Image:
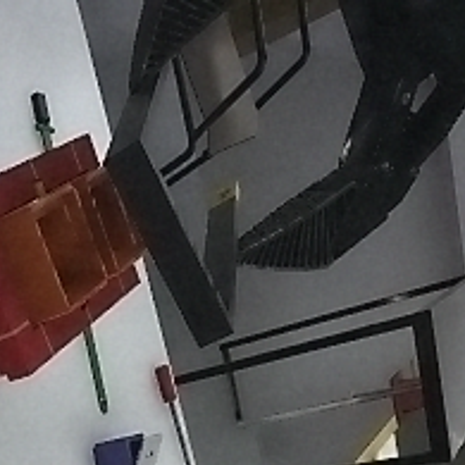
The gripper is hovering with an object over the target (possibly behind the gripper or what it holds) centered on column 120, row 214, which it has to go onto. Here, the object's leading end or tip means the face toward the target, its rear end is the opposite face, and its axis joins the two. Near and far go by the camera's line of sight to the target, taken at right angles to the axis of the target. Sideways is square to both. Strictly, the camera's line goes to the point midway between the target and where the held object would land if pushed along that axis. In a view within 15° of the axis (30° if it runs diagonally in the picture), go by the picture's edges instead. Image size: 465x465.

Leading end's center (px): (169, 186)
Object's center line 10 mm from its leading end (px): (191, 173)
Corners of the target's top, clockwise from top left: (82, 175), (122, 154), (153, 249), (118, 276)
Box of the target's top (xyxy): [82, 154, 153, 276]
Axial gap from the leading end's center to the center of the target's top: 26 mm
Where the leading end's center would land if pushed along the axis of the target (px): (117, 209)
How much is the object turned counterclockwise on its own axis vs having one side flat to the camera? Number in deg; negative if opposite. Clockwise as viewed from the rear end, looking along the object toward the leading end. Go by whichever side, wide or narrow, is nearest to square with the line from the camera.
15
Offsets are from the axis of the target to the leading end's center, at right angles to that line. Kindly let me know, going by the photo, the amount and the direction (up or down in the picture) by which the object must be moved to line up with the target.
Down, 3 mm
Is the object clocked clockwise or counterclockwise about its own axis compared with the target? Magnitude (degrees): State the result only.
Counterclockwise, 13°
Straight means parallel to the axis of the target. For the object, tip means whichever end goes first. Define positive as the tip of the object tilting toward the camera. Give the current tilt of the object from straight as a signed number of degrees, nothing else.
11
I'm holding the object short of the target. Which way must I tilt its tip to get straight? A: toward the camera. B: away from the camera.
B
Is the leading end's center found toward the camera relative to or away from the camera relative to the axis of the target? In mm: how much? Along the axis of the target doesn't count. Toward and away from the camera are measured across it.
Can't tell exactly from this view: probably between 6 mm toward and 5 mm away. I'd look again from closer, or from another side.
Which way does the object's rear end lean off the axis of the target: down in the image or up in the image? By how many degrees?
Up, 7°
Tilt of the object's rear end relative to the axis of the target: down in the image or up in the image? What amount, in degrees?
Up, 7°
